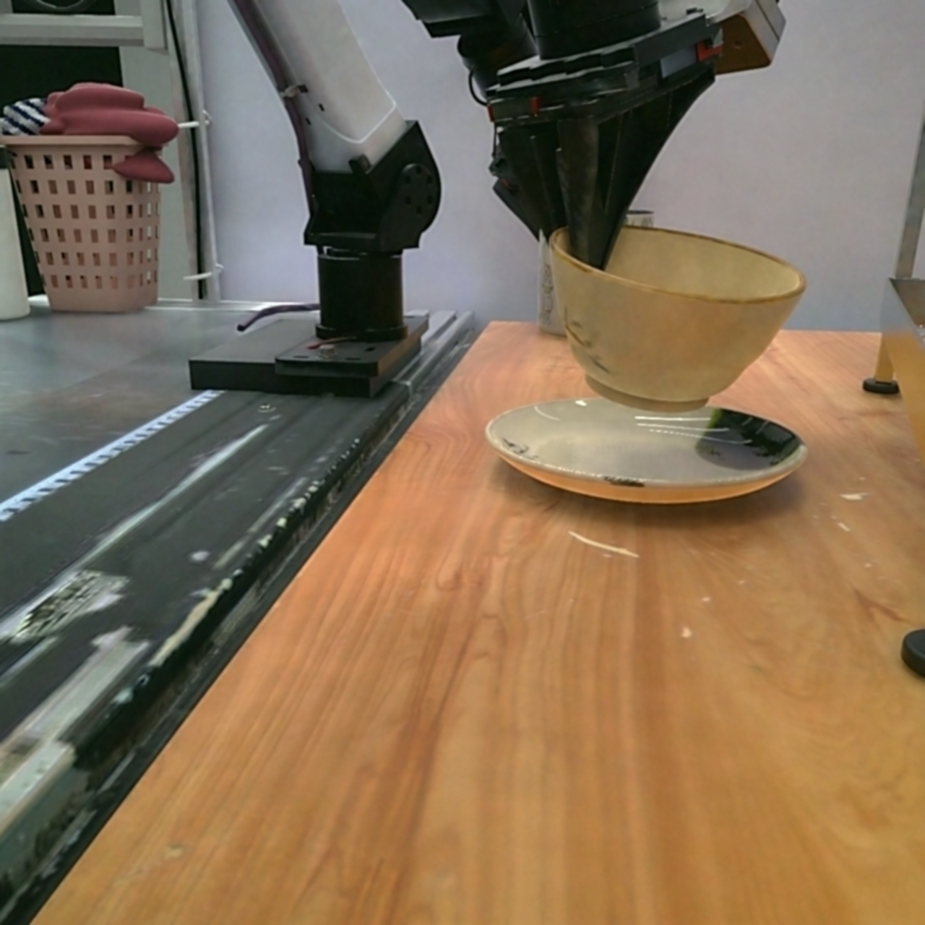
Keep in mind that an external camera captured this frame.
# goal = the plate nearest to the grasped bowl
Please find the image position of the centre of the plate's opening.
(640, 434)
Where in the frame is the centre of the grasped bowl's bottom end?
(646, 387)
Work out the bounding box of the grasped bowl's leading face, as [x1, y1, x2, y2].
[584, 364, 708, 414]
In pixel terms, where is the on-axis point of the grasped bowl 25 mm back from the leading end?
(656, 338)
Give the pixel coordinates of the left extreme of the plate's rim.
(495, 424)
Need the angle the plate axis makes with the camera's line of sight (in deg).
74
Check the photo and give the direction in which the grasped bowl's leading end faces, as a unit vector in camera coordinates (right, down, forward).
[-0.10, 0.88, 0.47]
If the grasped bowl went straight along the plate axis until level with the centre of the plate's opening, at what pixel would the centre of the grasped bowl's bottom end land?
(642, 435)
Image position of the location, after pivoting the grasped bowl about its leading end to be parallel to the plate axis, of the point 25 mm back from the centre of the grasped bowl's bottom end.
(649, 335)
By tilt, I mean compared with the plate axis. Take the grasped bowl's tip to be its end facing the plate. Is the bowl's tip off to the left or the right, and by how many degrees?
The left, 7°
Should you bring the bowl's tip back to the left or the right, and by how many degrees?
The right, 7°
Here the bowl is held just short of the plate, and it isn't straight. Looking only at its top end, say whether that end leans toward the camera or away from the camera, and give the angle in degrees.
Toward the camera, 8°
